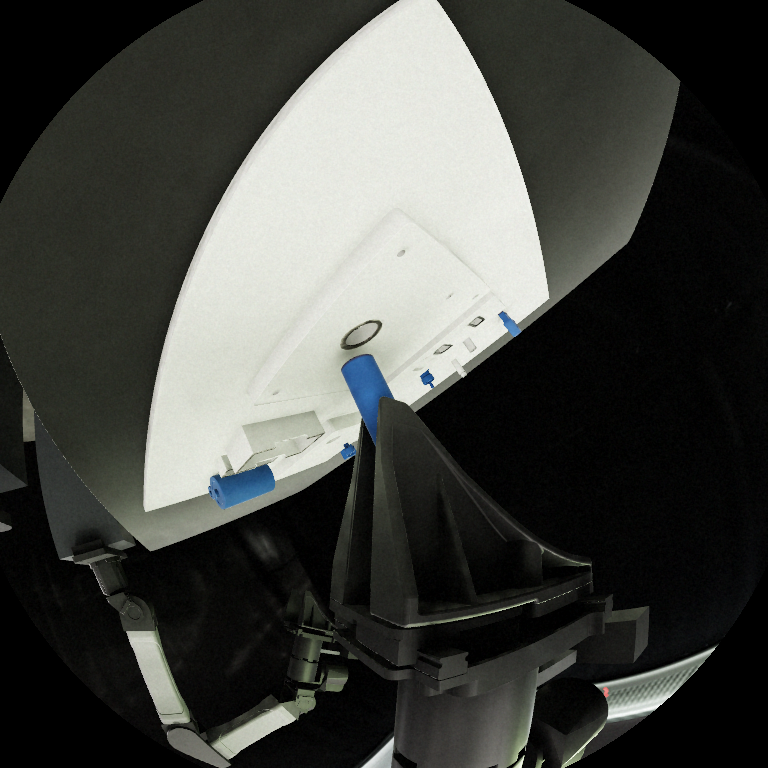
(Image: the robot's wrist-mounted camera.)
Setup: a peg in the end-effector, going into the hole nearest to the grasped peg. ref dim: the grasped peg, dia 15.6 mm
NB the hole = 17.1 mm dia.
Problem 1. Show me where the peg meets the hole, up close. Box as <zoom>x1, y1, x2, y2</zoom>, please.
<zoom>280, 300, 400, 420</zoom>
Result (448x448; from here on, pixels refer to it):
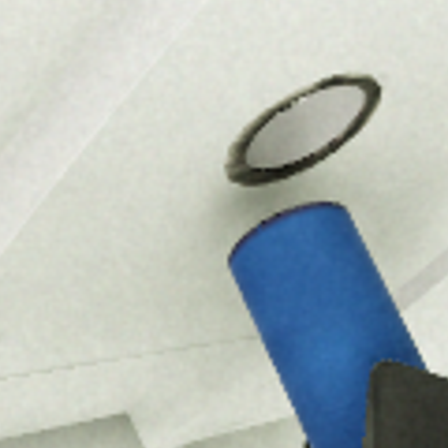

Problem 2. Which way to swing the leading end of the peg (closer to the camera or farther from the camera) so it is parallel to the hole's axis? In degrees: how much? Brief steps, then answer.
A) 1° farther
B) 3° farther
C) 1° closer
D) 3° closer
If it were straight, the peg would be seen about 70° from end-on
It's seen about 67° from end-on
Its tail end leans 70 - 67 = 3° closer to the camera, so its leading end points farther from the camera
Answer: D

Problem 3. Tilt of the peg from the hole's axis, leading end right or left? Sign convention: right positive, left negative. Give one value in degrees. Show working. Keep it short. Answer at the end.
Leading end at (287, 236)
20 mm back along its center line: (358, 384)
If it were straight, that would be at (372, 379)
The difference has a component of 14.1 px left
At about 8.87 px/mm, that's 14.1 / 8.87 = 1.6 mm
Its tail end leans asin(1.6 / 20) = 5° that way, so its leading end points right
Answer: 5

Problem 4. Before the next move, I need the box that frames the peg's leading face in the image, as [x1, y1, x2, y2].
[226, 198, 347, 272]

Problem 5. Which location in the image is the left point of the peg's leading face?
(228, 266)

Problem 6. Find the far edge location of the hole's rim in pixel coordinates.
(319, 155)

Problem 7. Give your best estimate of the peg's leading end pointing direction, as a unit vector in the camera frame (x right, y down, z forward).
[-0.43, -0.85, 0.30]

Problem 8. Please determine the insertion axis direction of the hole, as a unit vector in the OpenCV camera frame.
[-0.50, -0.83, 0.25]

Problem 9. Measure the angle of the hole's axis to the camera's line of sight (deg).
65

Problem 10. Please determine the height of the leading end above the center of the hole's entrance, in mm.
12.2

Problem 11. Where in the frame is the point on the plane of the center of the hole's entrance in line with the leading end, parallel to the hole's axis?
(240, 156)

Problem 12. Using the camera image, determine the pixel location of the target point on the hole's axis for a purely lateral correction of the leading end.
(354, 208)
